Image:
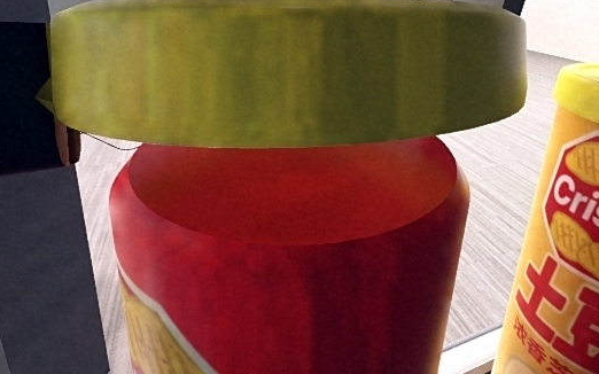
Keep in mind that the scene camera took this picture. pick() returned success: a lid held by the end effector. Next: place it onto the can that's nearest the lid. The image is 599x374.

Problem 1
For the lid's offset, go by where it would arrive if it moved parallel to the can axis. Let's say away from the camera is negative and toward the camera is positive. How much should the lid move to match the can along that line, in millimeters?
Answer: -4 mm
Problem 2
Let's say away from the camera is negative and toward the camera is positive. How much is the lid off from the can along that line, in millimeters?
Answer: +4 mm
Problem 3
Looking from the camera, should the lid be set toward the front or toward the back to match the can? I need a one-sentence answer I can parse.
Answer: It should be set toward the back.
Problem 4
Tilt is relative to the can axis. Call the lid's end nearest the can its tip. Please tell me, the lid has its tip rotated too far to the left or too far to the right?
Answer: Too far to the right.
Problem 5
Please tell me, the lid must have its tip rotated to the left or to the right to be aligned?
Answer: To the left.
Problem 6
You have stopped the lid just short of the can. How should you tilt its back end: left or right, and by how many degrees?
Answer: Right, 3°
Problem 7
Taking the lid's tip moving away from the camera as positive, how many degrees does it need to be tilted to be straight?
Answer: 8°
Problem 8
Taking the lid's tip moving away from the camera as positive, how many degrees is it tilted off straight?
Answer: -8°
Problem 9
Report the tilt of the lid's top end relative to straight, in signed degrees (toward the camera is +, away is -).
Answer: -8°
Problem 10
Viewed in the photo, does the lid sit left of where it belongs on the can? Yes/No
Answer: No
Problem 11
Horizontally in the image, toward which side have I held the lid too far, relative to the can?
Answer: The right.
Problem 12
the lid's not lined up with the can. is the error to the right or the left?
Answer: to the right
